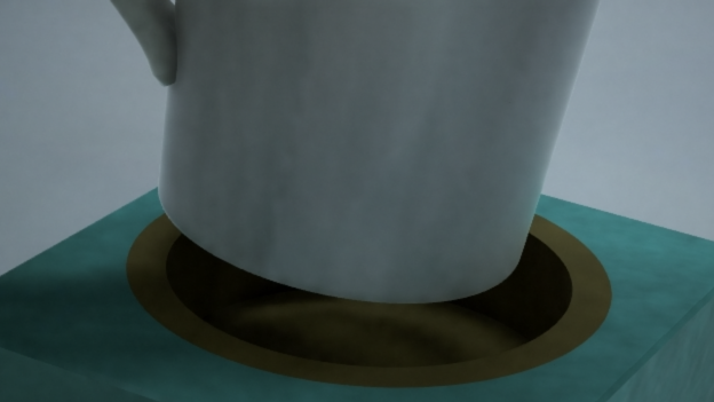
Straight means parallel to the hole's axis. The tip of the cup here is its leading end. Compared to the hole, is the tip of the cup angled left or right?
Left.
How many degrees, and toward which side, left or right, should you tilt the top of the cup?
7.4 degrees, left
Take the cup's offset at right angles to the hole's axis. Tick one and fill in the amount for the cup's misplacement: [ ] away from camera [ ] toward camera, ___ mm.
Away from camera, 2.8 mm
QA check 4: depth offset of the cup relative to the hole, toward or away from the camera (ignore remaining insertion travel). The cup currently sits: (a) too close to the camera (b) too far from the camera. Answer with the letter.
b
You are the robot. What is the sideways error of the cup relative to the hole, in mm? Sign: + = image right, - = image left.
-6.4 mm
